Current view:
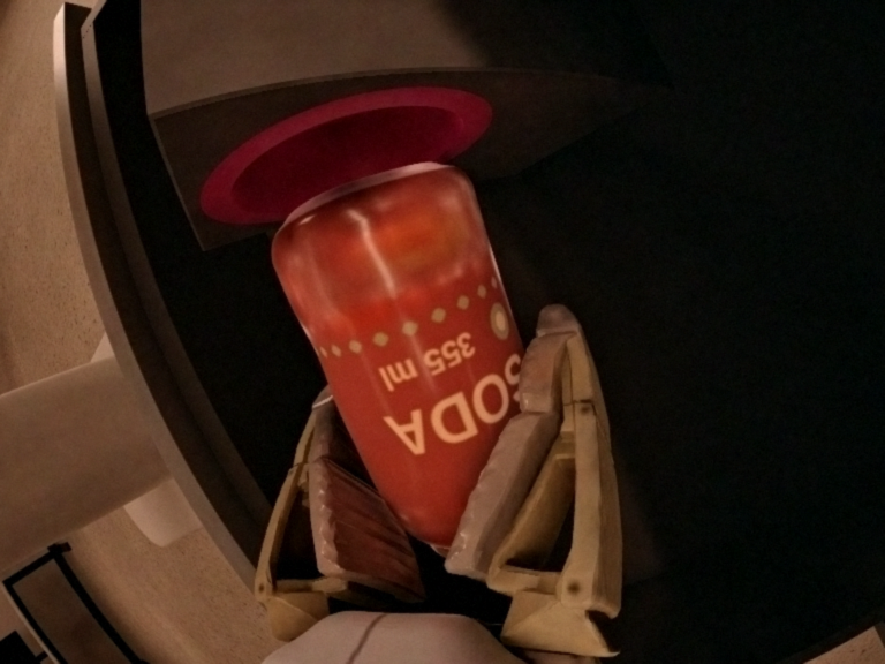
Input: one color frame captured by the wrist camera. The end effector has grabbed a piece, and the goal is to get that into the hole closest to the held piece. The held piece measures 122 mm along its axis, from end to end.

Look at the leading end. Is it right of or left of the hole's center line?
right
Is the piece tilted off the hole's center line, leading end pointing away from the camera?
no
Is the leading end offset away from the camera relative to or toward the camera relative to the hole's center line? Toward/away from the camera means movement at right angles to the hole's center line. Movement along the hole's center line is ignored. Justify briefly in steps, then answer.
Leading end at (361, 193), hole at (348, 166)
Gap along the axis ≈ 4.4 mm
Pushed straight in, it lands at (357, 180)
Its miss has a component of 16.1 px away from the camera
Scale that way ≈ 1.0 px/mm
Offset = 16.1 / 1.0 = 16.1 mm
Final answer: away
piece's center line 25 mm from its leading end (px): (389, 266)
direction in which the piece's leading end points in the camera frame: [-0.35, -0.92, -0.19]
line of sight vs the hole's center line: 71°
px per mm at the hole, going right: 3.6
